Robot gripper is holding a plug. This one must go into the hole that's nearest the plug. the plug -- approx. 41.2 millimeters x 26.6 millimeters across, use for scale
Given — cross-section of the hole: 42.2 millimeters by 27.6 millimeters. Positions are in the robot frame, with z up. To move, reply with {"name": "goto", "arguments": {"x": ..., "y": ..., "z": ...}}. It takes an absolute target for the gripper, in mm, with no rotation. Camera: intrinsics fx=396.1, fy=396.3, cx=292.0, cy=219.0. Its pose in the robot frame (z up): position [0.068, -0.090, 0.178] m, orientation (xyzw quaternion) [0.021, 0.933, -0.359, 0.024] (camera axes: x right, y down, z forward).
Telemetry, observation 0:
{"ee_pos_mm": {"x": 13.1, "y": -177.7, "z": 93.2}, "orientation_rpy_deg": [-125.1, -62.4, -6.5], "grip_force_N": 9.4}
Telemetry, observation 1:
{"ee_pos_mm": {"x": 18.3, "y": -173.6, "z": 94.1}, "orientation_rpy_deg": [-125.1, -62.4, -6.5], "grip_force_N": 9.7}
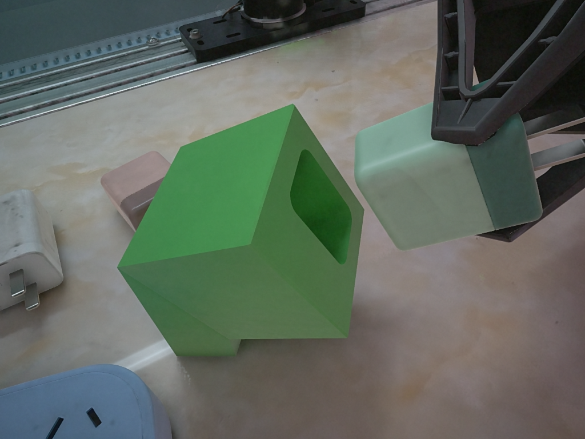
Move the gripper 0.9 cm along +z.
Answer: {"name": "goto", "arguments": {"x": 18.3, "y": -173.6, "z": 103.1}}
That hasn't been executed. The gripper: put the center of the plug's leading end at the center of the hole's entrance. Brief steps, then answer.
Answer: Now at {"x": 18.3, "y": -173.6, "z": 94.1}
Move by {"x": 17.4, "y": -3.4, "z": -9.0}
x: 18.3 + 17.4 = 35.7
y: -173.6 - 3.4 = -177.0
z: 94.1 - 9.0 = 85.1
Answer: {"name": "goto", "arguments": {"x": 35.7, "y": -177.0, "z": 85.1}}
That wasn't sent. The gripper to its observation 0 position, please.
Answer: {"name": "goto", "arguments": {"x": 13.1, "y": -177.7, "z": 93.2}}
